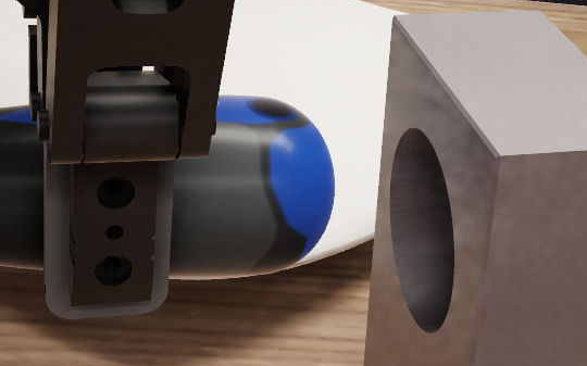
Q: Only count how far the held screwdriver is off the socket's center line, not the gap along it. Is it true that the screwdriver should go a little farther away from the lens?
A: No
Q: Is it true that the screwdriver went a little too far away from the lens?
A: Yes
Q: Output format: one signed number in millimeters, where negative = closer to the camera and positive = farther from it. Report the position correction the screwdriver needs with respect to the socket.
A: -6.0
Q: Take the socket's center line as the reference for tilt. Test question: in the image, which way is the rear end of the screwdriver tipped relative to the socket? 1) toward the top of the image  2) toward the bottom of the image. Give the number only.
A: 1
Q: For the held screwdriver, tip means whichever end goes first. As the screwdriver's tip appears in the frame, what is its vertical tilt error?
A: Tip tilted down
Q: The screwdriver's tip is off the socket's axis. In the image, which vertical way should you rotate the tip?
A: Up
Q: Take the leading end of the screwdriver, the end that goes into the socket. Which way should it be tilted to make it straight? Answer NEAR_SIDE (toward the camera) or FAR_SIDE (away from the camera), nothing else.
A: NEAR_SIDE
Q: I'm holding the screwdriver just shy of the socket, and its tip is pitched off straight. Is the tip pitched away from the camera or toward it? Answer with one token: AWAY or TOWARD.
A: AWAY
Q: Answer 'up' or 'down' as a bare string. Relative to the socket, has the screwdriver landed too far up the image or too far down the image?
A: up
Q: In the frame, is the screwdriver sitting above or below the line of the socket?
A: Above
